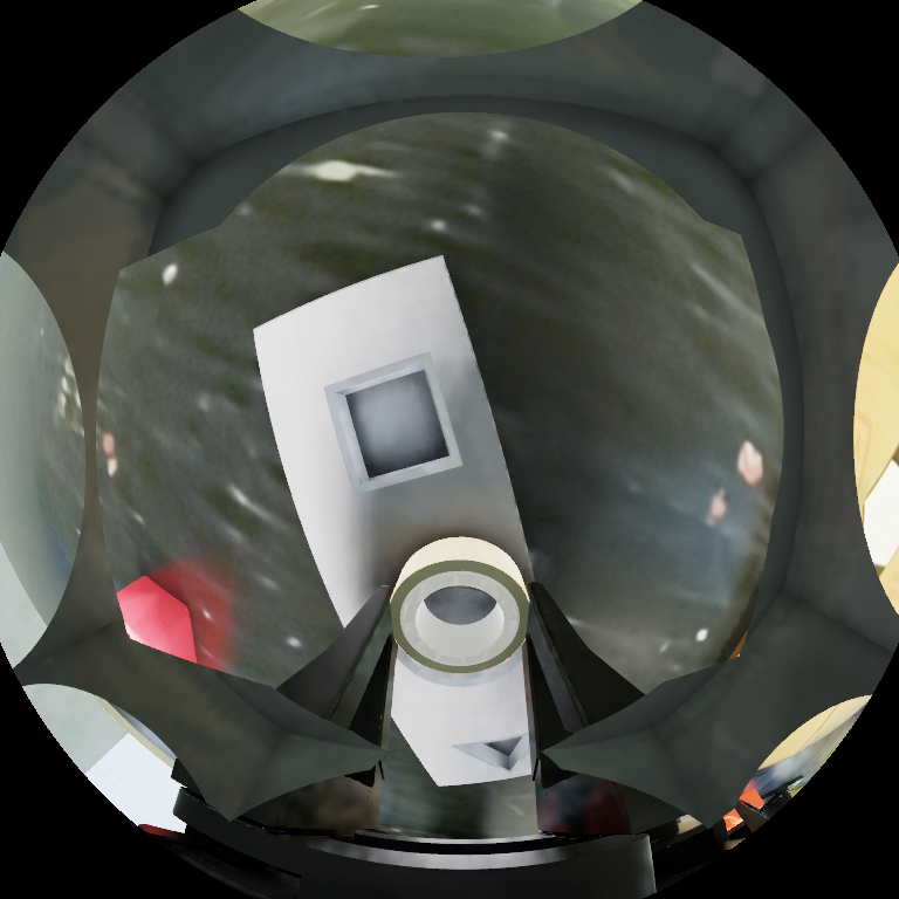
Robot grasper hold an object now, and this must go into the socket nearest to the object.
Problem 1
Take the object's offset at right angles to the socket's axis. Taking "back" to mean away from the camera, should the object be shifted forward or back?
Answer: back
